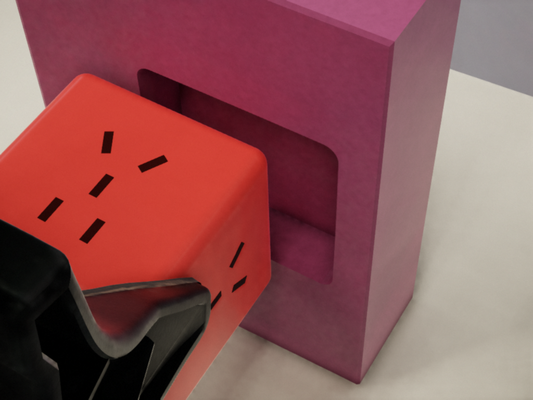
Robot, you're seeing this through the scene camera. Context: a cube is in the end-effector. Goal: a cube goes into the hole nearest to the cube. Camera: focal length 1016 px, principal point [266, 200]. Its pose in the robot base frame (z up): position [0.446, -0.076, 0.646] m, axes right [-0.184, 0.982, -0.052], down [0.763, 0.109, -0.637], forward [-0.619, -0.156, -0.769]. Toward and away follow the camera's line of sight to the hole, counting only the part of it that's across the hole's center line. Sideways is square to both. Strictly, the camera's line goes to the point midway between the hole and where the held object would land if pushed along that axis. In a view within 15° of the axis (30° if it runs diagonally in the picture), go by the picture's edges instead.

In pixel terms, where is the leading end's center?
[183, 174]
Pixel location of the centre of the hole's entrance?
[238, 181]
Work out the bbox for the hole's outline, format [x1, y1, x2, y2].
[135, 63, 339, 289]
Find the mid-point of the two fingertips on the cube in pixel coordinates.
[85, 220]
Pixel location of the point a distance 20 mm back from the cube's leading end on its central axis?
[143, 224]
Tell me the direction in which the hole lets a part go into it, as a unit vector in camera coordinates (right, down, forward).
[0.52, -0.68, 0.52]
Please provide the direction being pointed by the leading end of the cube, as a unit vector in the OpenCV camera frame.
[0.52, -0.69, 0.51]
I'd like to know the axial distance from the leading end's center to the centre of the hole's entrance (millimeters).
4
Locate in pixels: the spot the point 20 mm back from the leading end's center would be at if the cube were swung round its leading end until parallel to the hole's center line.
[143, 223]
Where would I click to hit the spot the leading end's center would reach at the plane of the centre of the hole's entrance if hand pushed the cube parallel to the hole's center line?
[192, 164]
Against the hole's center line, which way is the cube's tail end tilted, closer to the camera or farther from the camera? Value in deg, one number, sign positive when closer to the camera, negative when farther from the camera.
-1
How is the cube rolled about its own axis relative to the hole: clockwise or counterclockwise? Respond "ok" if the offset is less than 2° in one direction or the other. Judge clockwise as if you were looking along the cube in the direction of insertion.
ok
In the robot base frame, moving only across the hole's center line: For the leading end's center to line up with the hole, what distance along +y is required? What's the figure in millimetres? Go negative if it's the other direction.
+15
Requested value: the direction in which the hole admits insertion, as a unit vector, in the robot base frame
[-0.94, 0.35, 0.00]
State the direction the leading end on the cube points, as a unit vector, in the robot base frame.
[-0.94, 0.35, 0.02]
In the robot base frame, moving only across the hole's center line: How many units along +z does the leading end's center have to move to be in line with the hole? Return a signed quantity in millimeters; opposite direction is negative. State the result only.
+1
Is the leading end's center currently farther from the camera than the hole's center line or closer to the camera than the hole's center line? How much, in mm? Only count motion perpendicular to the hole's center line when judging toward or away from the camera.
9 mm farther
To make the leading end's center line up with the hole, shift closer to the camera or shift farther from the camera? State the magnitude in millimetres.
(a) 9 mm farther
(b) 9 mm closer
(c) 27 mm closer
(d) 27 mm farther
b
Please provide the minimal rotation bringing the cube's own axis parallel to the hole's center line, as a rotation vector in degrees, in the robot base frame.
[0, -1, 0]
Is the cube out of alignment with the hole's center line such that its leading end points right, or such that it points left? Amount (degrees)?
1° left
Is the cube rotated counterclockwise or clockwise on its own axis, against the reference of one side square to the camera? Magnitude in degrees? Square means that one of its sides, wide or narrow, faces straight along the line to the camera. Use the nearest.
28° counterclockwise
